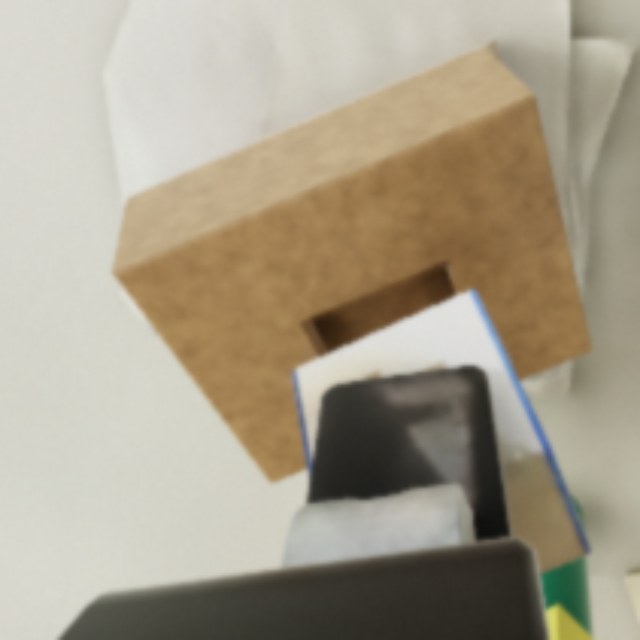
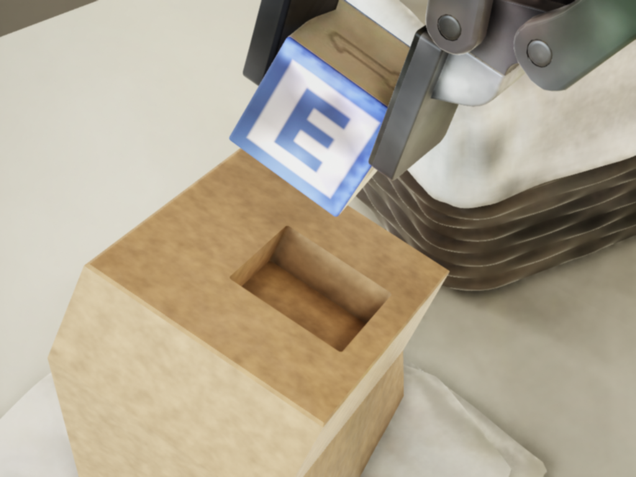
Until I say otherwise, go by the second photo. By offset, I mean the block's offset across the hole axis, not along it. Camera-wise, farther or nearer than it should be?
Farther
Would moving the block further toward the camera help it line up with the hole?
Yes
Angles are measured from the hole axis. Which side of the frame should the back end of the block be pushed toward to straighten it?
Left
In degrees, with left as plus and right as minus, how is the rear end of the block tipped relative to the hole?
-5°
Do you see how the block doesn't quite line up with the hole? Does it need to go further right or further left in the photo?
It needs to go further right.
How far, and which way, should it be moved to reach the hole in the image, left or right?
15 mm right
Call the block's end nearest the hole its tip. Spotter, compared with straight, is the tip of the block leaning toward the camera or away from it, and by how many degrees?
Away from the camera, 2°
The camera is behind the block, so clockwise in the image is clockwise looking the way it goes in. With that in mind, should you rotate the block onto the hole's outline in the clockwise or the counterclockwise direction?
Rotate it in the clockwise direction.
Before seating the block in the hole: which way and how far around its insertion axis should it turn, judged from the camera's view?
clockwise 3°
